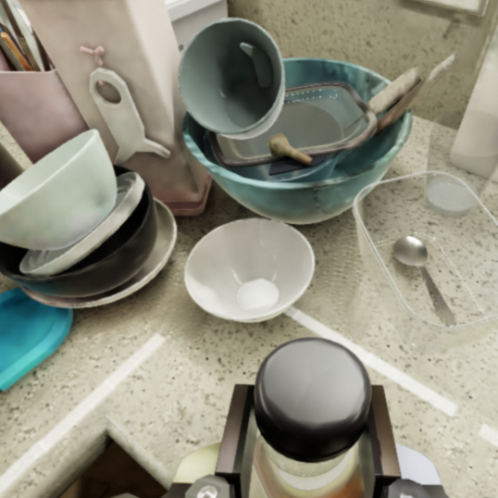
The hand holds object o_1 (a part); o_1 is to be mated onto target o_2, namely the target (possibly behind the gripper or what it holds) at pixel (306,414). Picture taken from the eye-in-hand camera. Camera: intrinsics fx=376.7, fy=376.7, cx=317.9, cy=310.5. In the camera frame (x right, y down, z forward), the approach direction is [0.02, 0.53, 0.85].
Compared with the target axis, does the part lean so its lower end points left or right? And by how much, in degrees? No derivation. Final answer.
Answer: Left, 6.5 degrees

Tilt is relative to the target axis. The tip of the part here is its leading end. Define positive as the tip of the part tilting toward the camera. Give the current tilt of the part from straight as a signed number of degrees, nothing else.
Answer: 11.3

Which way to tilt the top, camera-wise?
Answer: Toward the camera.
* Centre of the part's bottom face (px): (310, 405)
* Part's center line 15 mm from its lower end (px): (313, 381)
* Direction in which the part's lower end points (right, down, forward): [-0.06, 0.70, 0.71]
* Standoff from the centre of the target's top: 10 mm
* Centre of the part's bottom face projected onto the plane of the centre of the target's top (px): (311, 414)
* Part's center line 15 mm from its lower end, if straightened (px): (309, 390)
